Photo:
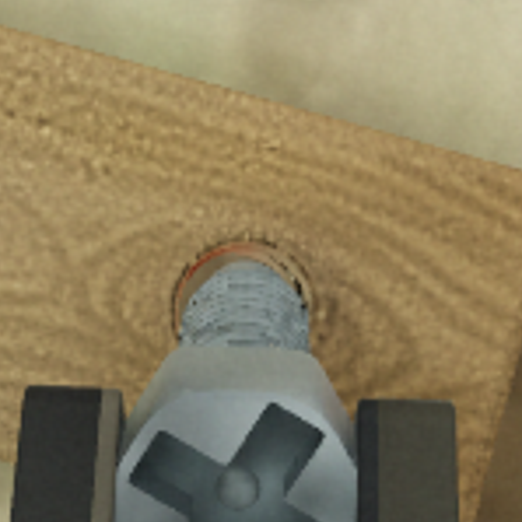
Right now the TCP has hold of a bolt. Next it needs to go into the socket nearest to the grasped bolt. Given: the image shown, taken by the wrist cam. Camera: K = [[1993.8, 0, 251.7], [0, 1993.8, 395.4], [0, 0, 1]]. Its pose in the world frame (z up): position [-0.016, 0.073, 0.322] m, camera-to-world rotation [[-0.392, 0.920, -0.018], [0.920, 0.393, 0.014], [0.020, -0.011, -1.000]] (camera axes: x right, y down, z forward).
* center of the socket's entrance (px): x=244, y=311
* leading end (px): x=246, y=303
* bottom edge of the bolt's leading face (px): x=246, y=347
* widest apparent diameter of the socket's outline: 139 px
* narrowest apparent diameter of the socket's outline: 137 px
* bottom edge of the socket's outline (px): x=244, y=381
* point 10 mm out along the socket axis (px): x=245, y=305
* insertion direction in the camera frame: [-0.02, 0.01, 1.00]
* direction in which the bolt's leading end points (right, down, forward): [0.01, -0.31, 0.95]

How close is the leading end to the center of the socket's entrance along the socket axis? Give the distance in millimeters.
Hard to tell when looking along the axis: roughly 3 to 23 mm. A side view would help.
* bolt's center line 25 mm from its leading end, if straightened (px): x=251, y=285
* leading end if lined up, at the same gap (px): x=245, y=307
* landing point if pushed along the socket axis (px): x=245, y=307

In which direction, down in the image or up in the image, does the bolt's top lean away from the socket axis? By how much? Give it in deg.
19° down

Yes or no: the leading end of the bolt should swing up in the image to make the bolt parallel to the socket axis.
no

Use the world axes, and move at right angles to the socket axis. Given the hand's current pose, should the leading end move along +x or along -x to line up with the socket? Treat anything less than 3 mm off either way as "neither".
neither

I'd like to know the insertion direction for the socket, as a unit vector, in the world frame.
[0.00, 0.00, -1.00]

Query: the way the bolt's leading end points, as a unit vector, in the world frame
[-0.31, -0.10, -0.95]

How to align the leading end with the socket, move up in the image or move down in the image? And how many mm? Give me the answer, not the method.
0.4 mm down

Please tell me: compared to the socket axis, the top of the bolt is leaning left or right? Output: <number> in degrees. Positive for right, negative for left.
-2

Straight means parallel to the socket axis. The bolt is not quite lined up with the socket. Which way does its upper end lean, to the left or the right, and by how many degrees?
To the left, 2°
